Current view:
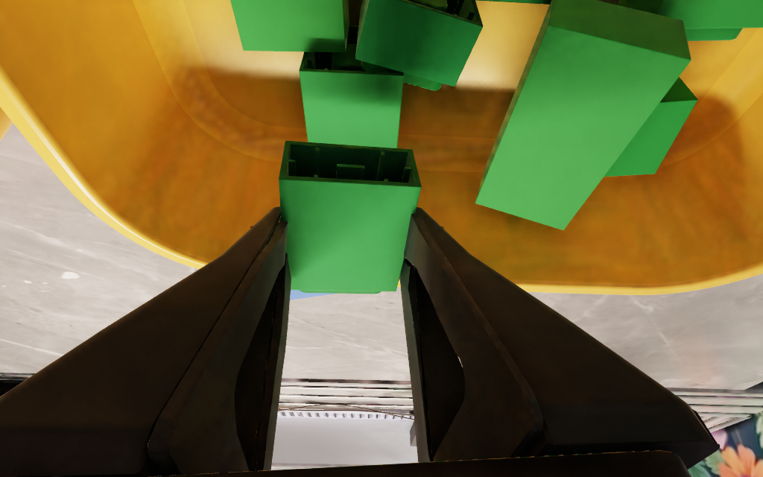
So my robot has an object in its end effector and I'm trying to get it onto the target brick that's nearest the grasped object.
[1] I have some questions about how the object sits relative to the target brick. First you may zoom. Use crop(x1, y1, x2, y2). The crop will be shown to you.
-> crop(240, 10, 540, 310)
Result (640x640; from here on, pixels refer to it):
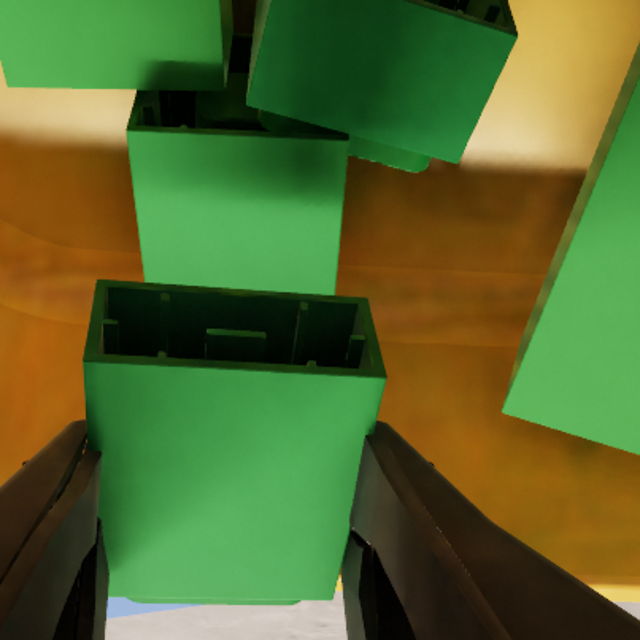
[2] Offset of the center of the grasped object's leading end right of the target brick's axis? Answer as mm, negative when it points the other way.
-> +0.1
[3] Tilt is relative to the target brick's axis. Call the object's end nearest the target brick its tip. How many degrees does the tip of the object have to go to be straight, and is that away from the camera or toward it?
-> 8°, toward the camera
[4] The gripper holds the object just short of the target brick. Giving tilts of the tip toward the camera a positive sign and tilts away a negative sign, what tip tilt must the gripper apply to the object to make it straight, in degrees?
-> +8°
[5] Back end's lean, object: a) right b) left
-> a
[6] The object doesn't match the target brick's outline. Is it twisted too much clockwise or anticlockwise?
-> clockwise
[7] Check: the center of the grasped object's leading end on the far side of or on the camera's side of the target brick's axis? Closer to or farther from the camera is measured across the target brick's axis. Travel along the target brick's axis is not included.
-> Camera's side
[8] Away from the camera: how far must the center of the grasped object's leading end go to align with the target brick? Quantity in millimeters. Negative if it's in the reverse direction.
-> +0.7
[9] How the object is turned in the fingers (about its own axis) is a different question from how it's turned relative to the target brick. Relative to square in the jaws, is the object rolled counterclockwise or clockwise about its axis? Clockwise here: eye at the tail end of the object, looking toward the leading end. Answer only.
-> Clockwise
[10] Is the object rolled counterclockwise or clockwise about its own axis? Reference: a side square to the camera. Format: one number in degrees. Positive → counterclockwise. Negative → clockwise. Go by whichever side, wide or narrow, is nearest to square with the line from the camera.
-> -5
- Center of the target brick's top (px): (239,248)
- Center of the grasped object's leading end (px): (224,414)
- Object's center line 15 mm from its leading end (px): (226,494)
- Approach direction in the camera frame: [0.01, -0.78, 0.62]
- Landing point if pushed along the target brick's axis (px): (240,244)
